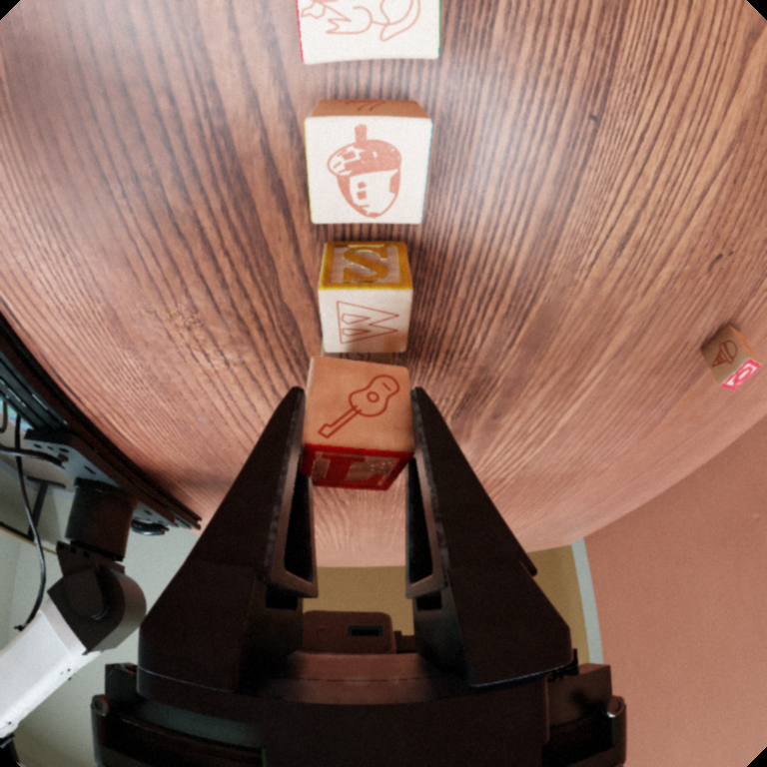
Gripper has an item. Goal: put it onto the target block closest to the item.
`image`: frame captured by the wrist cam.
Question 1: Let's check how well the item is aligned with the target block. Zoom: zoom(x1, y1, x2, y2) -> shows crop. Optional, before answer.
zoom(240, 250, 530, 540)
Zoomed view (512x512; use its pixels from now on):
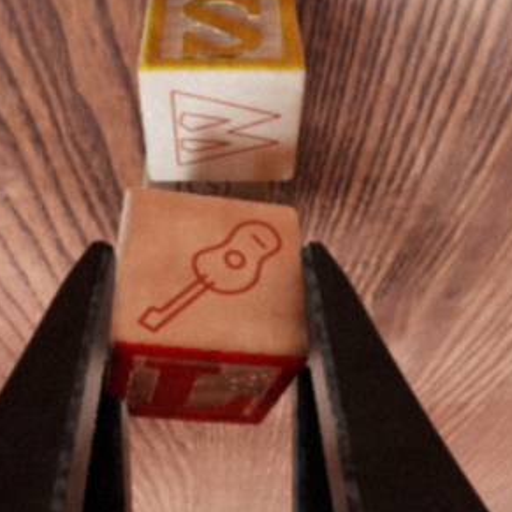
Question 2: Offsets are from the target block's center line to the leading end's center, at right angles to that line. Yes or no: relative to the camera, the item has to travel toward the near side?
Yes
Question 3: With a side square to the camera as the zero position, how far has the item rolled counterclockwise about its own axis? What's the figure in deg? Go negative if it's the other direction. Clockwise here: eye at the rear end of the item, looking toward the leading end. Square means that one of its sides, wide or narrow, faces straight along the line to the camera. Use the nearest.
-10.1
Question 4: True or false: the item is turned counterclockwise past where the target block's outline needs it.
False
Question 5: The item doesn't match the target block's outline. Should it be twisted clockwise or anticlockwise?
anticlockwise
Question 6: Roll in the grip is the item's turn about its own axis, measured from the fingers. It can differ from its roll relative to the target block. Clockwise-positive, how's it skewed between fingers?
+11.7°
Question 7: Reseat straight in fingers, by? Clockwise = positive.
-11.7°
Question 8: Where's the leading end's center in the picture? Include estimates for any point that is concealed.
(198, 244)
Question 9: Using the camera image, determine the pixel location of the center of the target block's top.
(221, 131)
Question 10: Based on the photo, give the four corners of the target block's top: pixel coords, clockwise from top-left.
(135, 71), (308, 70), (293, 183), (149, 184)
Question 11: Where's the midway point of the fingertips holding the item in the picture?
(203, 274)
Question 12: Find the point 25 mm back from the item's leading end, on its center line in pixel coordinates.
(197, 365)
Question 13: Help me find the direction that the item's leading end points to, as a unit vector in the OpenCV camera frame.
[-0.04, -0.80, 0.60]
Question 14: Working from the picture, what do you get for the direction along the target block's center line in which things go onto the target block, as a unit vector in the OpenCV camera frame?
[-0.04, -0.80, 0.60]
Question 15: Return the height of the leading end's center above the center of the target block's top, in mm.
17 mm
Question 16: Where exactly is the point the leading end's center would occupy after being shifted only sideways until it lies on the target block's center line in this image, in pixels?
(222, 200)
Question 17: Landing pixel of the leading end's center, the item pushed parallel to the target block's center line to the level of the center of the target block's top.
(199, 176)
